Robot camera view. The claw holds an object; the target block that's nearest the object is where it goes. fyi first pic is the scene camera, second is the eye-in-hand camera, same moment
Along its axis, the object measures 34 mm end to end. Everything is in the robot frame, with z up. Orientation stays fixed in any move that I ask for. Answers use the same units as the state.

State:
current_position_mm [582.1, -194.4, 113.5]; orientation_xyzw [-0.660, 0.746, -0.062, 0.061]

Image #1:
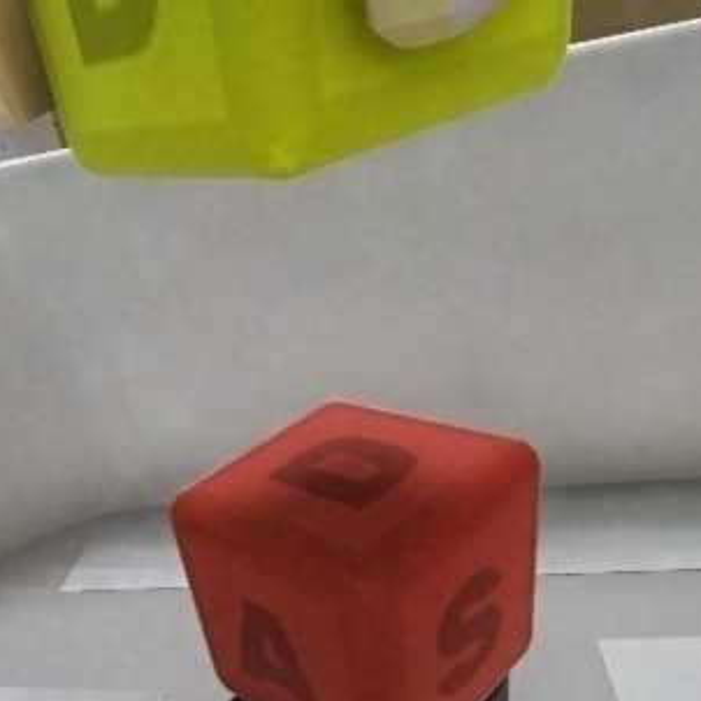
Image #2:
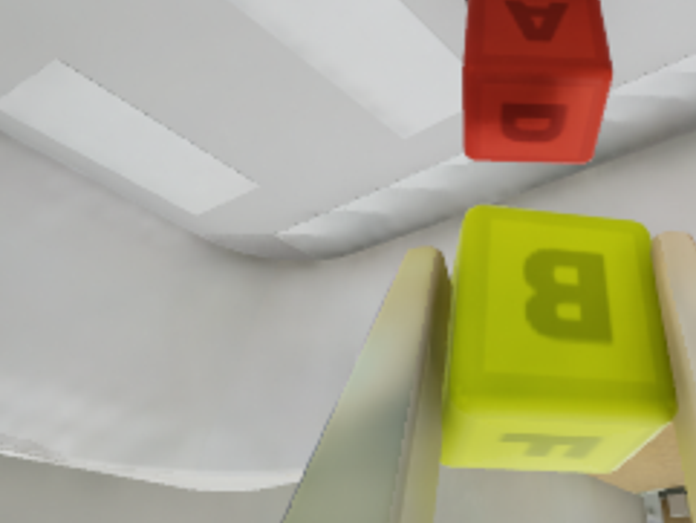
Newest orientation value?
[-0.660, 0.746, -0.062, 0.061]
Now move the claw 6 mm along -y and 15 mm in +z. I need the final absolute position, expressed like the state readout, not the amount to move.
[582.1, -200.4, 128.5]
